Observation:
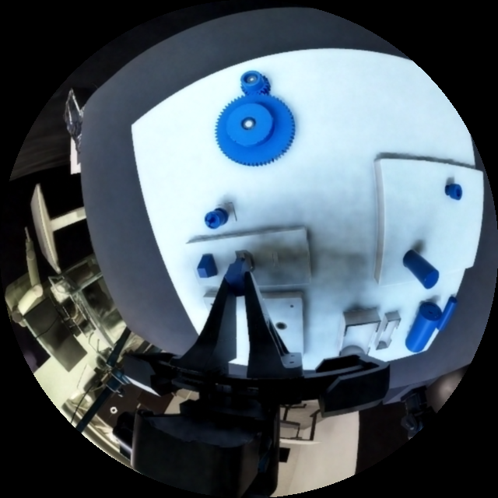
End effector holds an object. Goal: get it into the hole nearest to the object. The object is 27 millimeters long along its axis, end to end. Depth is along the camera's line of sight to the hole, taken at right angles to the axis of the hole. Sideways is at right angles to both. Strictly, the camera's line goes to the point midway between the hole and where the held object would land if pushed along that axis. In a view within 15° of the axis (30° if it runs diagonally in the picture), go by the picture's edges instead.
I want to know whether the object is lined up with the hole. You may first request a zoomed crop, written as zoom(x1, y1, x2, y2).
zoom(190, 210, 290, 310)
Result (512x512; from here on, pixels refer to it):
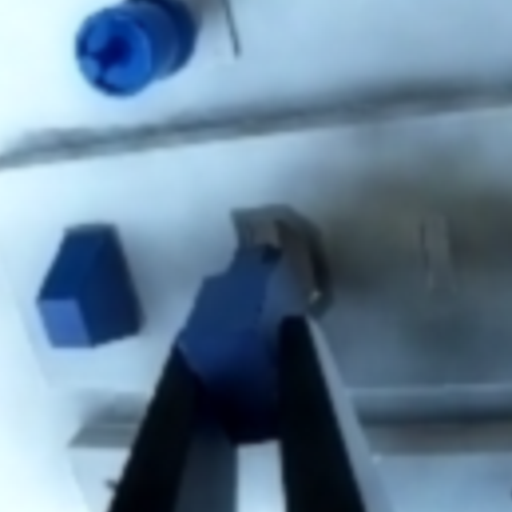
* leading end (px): (274, 285)
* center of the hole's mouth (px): (285, 268)
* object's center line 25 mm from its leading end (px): (245, 383)
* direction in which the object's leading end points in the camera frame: [0.14, -0.48, 0.86]
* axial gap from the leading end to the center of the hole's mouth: 7 mm
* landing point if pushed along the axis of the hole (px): (286, 267)

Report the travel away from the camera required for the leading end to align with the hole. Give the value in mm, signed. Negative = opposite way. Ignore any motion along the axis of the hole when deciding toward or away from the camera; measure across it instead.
0

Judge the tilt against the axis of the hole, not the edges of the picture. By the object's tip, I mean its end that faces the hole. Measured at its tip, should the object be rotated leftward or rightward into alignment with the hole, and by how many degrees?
Rightward, 10°

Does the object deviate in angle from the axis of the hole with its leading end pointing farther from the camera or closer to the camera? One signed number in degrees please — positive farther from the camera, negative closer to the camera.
-1

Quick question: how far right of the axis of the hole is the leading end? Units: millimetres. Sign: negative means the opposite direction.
0

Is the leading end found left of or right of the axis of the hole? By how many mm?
0 mm
